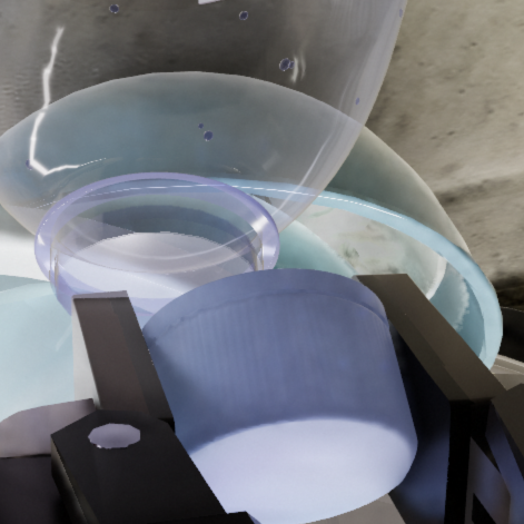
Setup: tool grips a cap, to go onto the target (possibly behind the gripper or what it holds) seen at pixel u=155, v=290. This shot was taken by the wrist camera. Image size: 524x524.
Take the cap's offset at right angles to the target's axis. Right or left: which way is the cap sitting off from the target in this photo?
right

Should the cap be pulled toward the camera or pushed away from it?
pulled

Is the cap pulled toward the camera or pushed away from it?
pushed

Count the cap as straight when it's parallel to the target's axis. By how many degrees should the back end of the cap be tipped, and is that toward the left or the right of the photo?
7°, toward the left.

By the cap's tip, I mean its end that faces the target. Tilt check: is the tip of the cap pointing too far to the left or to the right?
left

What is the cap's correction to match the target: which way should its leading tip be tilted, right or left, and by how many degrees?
Right, 7 degrees
